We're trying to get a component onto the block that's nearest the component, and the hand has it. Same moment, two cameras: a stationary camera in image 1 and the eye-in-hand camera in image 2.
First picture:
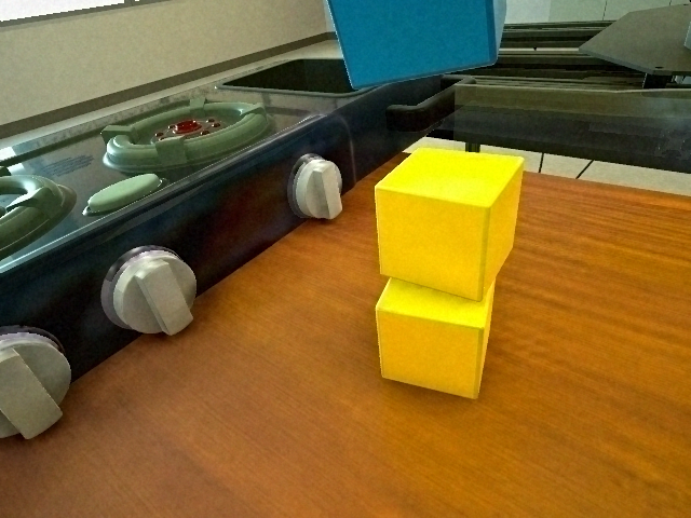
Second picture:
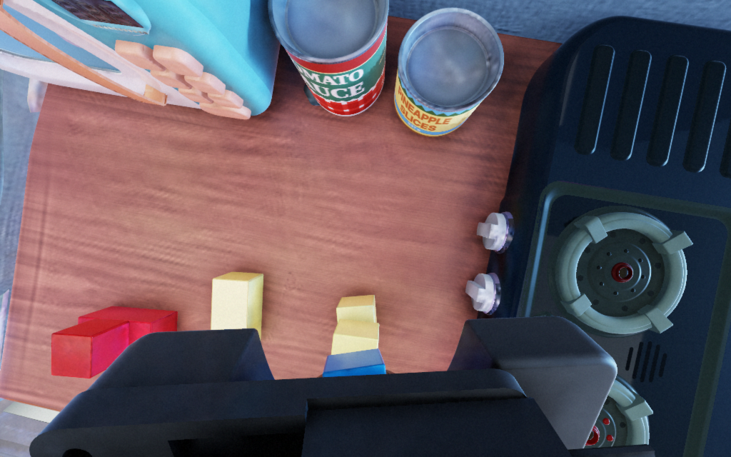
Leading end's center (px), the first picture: (431, 51)
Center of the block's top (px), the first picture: (449, 171)
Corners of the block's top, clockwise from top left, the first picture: (370, 186), (418, 145), (525, 156), (492, 206)
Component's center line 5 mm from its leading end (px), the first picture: (427, 27)
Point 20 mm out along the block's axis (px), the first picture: (451, 91)
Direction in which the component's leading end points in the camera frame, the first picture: [0.30, 0.70, 0.65]
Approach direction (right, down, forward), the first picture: [0.12, 0.81, 0.57]
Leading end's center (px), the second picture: (356, 378)
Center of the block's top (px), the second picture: (353, 358)
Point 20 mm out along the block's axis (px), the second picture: (350, 374)
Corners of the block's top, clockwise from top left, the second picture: (332, 333), (379, 338), (375, 382), (328, 377)
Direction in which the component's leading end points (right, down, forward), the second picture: [-0.06, 0.17, 0.98]
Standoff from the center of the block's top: 29.2 mm
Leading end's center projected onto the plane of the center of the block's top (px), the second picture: (359, 353)
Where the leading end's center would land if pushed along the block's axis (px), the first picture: (431, 174)
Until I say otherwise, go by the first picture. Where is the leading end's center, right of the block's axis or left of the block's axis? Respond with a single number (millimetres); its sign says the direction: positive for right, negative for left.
-4.6
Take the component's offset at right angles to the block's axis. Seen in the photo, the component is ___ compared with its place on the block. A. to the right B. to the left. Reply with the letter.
B
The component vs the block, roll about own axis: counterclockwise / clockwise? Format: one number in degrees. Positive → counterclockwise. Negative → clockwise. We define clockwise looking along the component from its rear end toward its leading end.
12
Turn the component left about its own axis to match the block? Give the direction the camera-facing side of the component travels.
Yes
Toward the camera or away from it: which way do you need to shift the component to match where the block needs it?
Away
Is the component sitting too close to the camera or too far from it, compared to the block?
Too close
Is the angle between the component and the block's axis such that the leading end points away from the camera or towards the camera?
Away
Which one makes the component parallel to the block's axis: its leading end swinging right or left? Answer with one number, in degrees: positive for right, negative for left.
-9
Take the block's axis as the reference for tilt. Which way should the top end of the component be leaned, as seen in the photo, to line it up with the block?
Right
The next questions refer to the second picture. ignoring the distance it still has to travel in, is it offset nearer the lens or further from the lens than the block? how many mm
nearer the lens, 3.7 mm
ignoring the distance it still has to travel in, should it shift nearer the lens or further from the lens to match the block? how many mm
further from the lens, 3.7 mm
